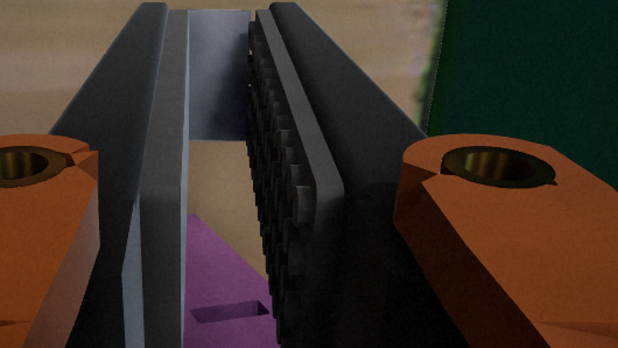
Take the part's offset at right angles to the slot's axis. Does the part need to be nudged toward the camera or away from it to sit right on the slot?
Away from it
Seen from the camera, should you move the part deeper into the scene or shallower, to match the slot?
Deeper
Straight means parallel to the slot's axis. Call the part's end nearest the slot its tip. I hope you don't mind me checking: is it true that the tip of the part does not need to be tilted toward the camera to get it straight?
Yes
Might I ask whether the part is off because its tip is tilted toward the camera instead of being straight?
Yes
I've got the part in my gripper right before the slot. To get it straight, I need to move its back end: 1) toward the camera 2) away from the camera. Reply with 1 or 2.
1
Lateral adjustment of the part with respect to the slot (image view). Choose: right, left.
Right
